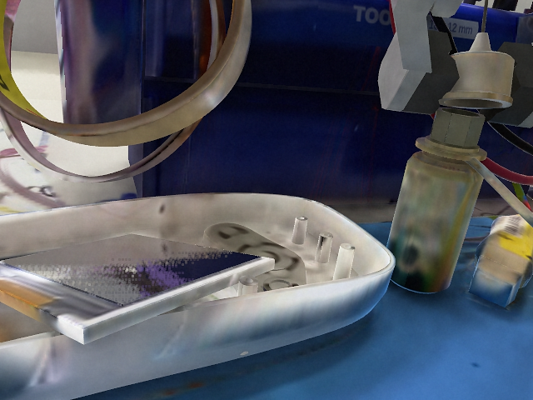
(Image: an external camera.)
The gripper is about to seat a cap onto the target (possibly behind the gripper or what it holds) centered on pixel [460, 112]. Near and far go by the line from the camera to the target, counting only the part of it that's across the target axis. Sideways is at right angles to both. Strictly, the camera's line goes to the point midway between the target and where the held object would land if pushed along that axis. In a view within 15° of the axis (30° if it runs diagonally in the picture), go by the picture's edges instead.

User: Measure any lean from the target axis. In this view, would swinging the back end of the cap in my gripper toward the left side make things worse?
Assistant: Yes

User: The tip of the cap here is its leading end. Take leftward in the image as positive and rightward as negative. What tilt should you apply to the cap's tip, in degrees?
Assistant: 7°

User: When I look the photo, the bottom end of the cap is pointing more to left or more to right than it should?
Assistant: right

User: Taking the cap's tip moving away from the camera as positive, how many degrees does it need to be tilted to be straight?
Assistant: 15°

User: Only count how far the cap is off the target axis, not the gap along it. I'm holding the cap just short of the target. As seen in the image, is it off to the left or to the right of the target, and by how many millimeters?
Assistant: To the right, 2.5 mm

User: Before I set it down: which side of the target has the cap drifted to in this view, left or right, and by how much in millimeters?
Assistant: Right, 2.5 millimeters
